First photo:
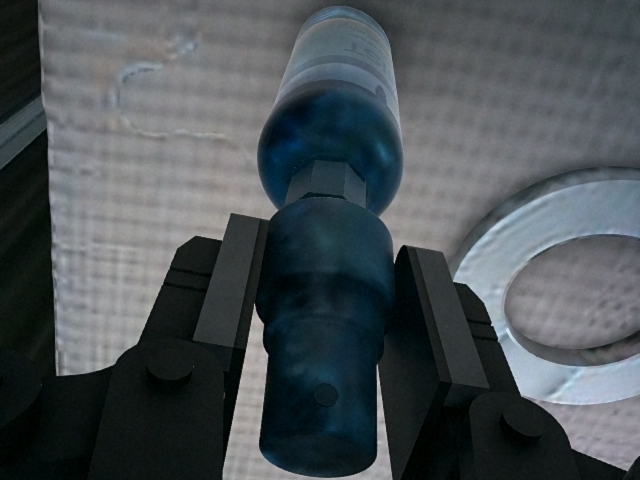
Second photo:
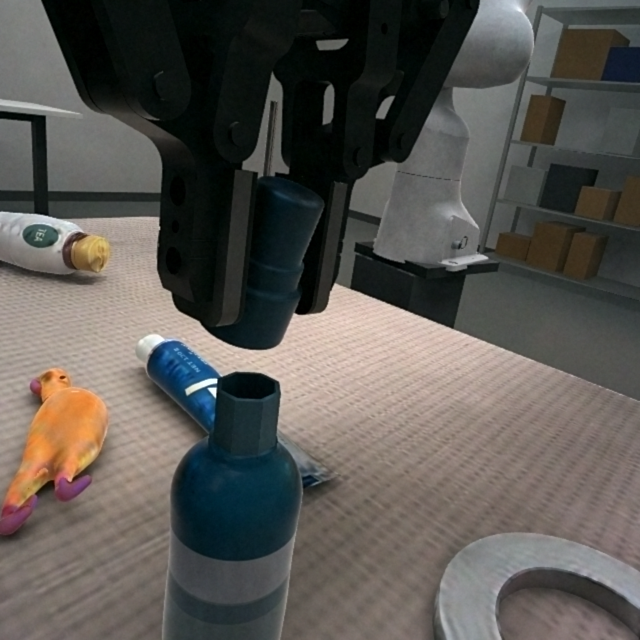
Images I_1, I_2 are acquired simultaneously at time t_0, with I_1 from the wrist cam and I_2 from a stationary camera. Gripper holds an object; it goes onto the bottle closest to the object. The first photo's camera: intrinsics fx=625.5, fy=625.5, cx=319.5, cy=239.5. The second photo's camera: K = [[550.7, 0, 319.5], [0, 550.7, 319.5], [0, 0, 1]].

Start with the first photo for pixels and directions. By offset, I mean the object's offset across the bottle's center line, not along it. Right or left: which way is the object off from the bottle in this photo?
It's off to the right.
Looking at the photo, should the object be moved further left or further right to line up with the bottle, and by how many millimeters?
Further left, 2 mm
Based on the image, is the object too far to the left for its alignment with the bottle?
No
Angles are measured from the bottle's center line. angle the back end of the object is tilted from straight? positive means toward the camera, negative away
-15°
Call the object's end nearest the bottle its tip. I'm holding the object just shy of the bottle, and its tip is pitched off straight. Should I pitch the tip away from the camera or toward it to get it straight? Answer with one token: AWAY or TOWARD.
AWAY
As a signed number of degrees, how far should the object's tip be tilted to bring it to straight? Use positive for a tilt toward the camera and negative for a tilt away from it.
-15°
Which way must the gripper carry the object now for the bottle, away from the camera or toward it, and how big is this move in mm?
Away from the camera, 7 mm.
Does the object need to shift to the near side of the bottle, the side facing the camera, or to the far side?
far
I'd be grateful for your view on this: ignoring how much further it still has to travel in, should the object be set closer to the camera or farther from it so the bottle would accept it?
farther
